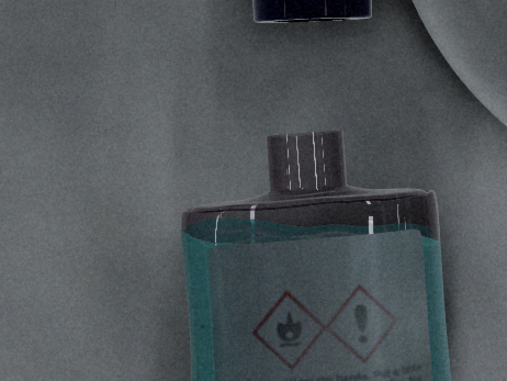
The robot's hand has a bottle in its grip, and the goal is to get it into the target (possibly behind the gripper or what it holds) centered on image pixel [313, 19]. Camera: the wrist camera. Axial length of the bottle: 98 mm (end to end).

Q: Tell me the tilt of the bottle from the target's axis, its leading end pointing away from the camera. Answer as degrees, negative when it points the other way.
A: 8
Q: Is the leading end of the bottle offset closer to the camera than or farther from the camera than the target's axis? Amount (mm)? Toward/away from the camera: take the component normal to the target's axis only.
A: Unclear from this view: probably between 3.0 mm closer and 18.0 mm farther. I'd look again from closer, or from another side.
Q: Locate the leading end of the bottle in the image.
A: (304, 134)
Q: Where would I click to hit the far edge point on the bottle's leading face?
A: (305, 135)
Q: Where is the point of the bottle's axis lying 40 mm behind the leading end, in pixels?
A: (319, 342)
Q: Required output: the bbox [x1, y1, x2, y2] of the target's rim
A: [272, 16, 353, 22]
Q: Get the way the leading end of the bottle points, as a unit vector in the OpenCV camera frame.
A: [-0.07, -1.00, 0.05]
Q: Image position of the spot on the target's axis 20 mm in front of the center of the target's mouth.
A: (319, 124)
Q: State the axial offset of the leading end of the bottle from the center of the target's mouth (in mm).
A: 21.9 mm
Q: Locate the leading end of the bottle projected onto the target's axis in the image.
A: (319, 134)
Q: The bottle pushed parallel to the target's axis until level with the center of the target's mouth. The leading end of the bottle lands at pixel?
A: (297, 20)
